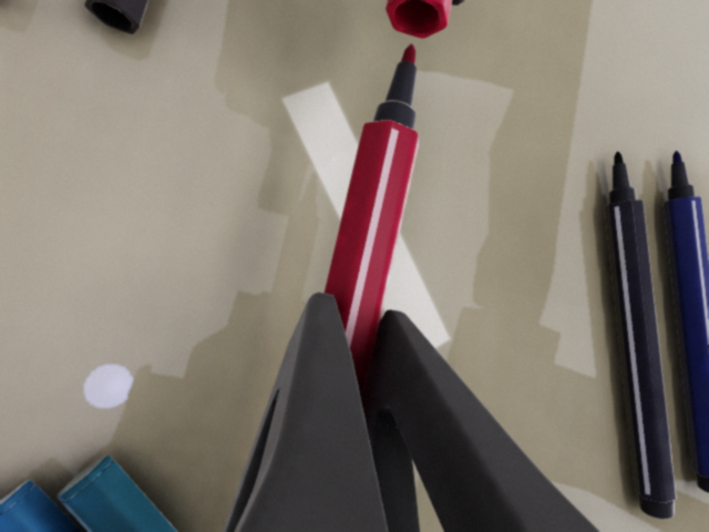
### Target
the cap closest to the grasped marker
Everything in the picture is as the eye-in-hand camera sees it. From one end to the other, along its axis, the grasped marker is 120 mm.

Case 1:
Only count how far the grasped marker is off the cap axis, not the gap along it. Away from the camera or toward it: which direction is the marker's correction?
Toward the camera.
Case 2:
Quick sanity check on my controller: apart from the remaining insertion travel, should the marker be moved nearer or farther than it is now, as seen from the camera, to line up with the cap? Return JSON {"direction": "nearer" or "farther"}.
{"direction": "nearer"}
